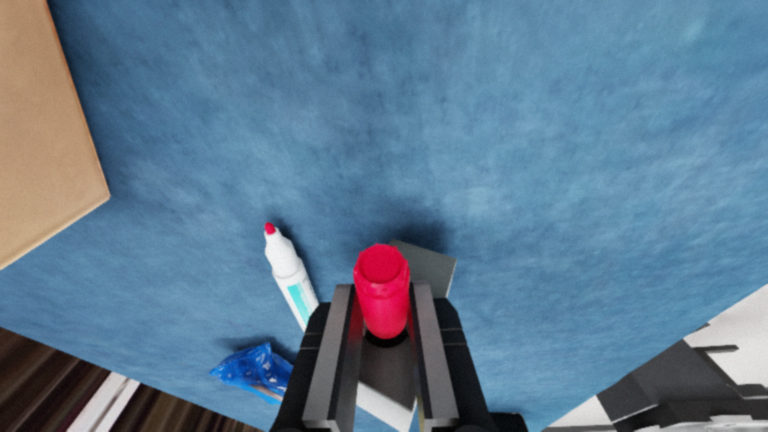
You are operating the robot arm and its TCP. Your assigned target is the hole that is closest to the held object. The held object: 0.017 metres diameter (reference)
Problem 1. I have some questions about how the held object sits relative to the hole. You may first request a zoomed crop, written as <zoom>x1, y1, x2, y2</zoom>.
<zoom>280, 220, 490, 430</zoom>
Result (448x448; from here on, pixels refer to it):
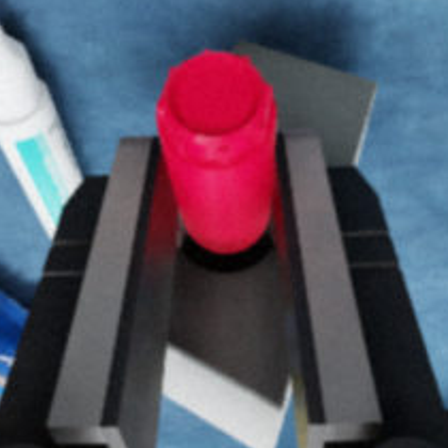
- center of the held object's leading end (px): (225, 205)
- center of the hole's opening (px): (225, 214)
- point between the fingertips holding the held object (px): (222, 208)
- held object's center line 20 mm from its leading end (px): (221, 165)
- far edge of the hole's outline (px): (223, 164)
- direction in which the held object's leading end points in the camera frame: [0.04, 0.65, 0.76]
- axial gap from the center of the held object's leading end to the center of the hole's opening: 2.6 mm
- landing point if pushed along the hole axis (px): (226, 212)
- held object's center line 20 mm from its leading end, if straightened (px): (223, 146)
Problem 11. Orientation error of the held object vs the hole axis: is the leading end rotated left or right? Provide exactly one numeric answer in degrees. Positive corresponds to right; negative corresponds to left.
1
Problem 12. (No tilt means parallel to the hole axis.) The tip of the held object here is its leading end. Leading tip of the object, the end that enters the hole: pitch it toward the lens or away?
Toward the lens
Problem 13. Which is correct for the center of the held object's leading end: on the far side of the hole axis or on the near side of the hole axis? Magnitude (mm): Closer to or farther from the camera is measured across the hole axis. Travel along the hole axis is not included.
0.4 mm to the far side
